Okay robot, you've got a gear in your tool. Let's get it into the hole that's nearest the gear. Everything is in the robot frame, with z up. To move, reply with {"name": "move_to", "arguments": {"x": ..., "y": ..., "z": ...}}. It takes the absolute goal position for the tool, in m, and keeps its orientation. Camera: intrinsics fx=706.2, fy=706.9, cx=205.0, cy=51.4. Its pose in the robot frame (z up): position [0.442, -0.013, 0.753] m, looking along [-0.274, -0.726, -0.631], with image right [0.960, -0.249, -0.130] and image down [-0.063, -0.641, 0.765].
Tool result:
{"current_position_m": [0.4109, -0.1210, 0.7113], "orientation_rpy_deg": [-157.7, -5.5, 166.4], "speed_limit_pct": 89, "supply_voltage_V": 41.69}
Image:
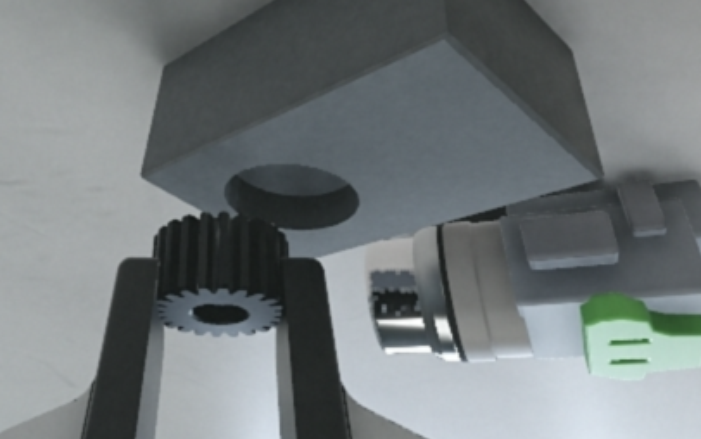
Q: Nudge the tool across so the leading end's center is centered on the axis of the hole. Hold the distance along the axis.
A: {"name": "move_to", "arguments": {"x": 0.4209, "y": -0.1263, "z": 0.7113}}
